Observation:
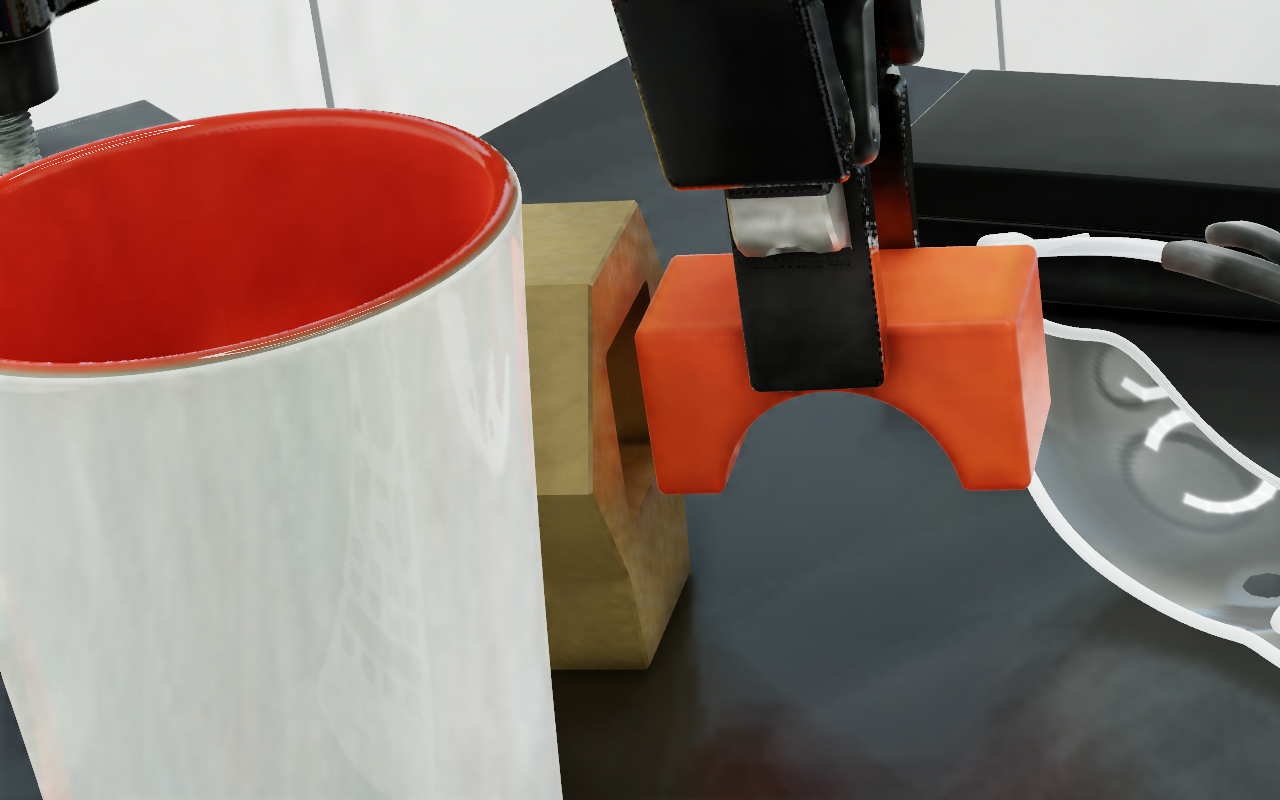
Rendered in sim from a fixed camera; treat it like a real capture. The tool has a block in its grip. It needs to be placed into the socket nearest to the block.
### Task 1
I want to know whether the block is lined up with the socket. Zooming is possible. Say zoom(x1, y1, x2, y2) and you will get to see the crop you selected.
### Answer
zoom(440, 30, 1130, 720)
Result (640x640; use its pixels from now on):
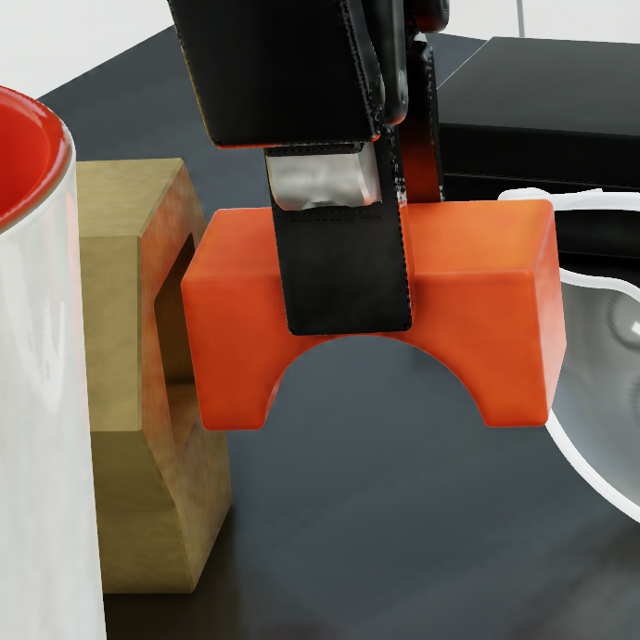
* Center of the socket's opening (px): (184, 343)
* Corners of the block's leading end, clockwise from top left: (213, 206), (235, 354), (201, 433), (177, 281)

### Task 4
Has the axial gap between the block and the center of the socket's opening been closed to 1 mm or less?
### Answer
No
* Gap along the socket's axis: 5 mm
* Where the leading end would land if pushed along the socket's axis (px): (179, 319)

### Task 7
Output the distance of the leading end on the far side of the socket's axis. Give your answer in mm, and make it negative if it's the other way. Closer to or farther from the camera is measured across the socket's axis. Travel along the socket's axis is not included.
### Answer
-3

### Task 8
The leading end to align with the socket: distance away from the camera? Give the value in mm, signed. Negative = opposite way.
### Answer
3

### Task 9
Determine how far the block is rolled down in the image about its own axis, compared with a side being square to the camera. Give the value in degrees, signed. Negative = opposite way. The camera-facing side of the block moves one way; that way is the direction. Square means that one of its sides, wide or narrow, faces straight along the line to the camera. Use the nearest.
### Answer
27.1

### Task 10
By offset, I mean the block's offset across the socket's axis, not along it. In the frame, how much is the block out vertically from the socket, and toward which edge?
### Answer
4 mm, toward the top edge

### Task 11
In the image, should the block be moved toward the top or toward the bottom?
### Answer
Bottom

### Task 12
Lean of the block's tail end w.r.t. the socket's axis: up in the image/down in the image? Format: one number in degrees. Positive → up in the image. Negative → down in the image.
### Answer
0.0

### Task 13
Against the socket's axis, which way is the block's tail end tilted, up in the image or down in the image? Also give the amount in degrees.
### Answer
0.0°
